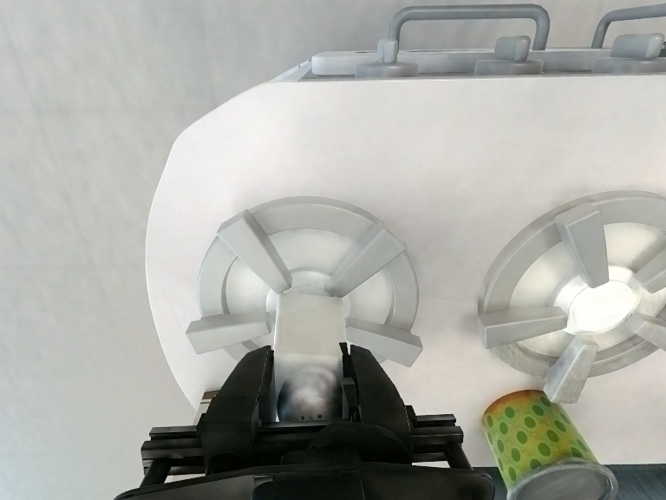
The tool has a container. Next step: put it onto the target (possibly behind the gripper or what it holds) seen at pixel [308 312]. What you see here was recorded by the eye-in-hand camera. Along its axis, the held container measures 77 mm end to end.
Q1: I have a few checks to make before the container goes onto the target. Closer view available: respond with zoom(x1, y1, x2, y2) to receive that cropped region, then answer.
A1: zoom(130, 160, 470, 500)
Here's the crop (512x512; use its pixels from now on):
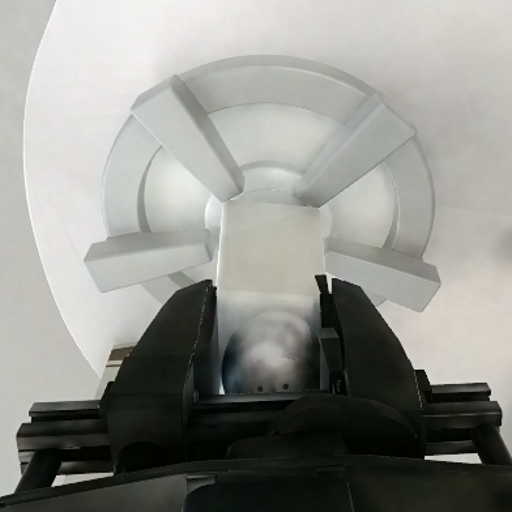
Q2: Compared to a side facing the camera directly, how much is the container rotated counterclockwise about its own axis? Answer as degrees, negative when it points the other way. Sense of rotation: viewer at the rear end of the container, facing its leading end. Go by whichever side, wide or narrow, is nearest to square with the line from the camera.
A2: -6
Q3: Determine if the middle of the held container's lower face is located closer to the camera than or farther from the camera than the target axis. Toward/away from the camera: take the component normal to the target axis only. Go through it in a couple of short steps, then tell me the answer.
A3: Leading end at (267, 247), target at (268, 229)
Gap along the axis ≈ 14.6 mm
Pushed straight on, it lands at (269, 222)
Its miss has a component of 6.7 px closer to the camera
Scale that way ≈ 2.09 px/mm
Offset = 6.7 / 2.09 = 3.2 mm
Answer: Closer
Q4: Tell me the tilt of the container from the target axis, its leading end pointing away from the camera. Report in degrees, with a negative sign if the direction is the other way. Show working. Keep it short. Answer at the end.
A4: If it were straight, the container would be seen about 39° from end-on
It's seen about 27° from end-on
Its rear end leans 39 - 27 = 12° closer to the camera, so its leading end points farther from the camera
Answer: 12
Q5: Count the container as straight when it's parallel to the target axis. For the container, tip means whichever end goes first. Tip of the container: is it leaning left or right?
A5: Left.
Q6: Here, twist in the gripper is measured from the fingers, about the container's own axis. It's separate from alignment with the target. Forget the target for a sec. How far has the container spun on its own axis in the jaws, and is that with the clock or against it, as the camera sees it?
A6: 7 degrees with the clock
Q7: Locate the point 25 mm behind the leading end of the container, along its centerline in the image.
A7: (267, 283)
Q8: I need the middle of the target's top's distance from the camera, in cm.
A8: 22.3 cm
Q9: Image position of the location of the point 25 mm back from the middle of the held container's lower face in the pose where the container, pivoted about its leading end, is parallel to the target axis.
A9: (263, 297)
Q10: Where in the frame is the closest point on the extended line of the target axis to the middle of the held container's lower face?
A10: (265, 254)
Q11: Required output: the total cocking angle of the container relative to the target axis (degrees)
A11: 13
